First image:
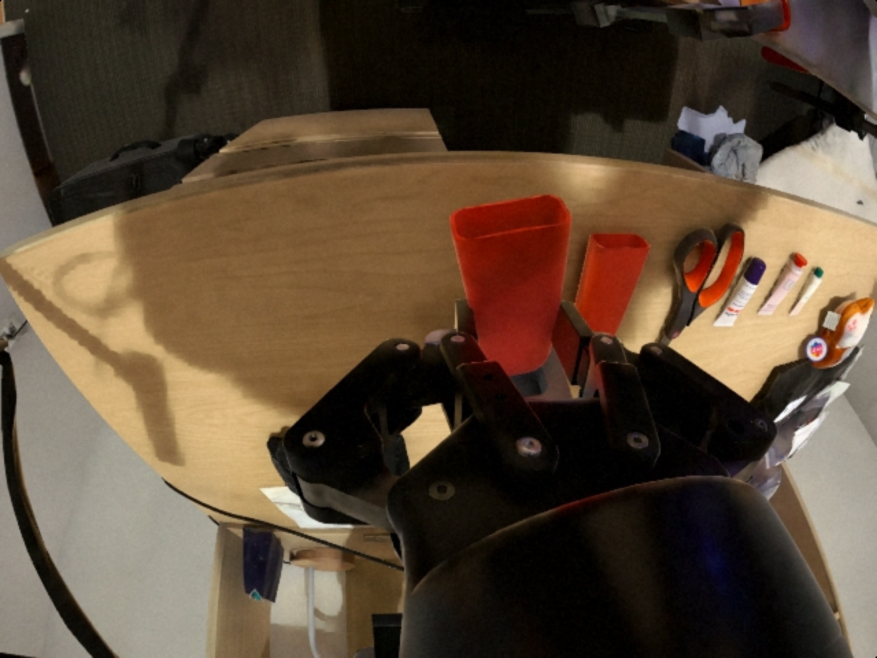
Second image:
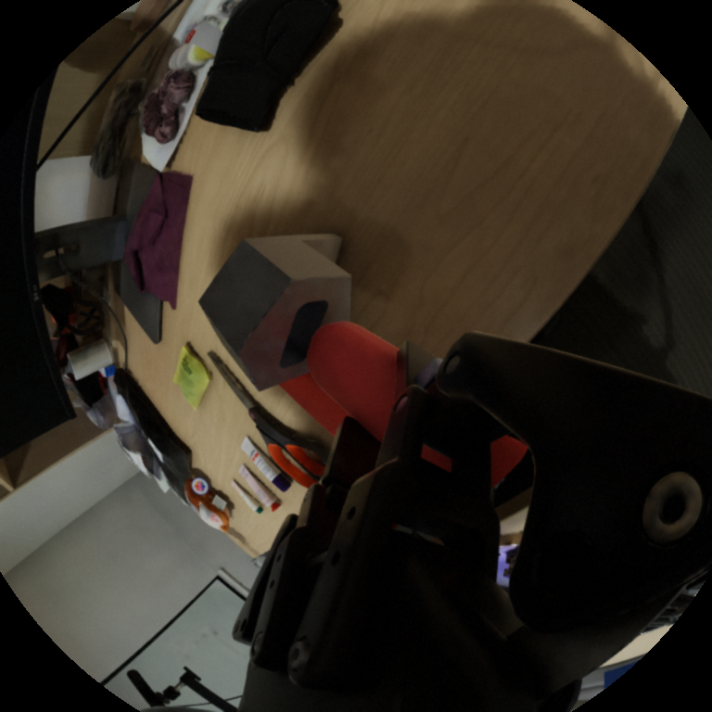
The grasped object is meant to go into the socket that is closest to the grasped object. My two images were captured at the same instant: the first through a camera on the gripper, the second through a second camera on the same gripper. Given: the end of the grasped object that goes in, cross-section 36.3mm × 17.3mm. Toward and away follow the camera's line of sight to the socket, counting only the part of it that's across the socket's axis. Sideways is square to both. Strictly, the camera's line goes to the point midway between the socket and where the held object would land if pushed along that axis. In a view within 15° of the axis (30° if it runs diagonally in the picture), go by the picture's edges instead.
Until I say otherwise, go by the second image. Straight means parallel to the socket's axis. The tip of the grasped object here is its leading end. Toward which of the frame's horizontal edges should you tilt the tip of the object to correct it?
Toward the top edge
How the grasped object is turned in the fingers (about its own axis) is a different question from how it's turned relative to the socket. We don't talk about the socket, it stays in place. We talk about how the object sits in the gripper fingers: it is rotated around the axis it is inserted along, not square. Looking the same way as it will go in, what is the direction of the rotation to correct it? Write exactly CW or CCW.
CW
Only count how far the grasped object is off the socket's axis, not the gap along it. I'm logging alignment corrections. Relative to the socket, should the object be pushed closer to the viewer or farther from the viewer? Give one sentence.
It should be pushed closer to the viewer.
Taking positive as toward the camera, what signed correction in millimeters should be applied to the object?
+10 mm
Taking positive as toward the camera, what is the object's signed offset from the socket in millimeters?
-10 mm
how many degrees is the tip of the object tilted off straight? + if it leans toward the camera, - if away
-2.8°
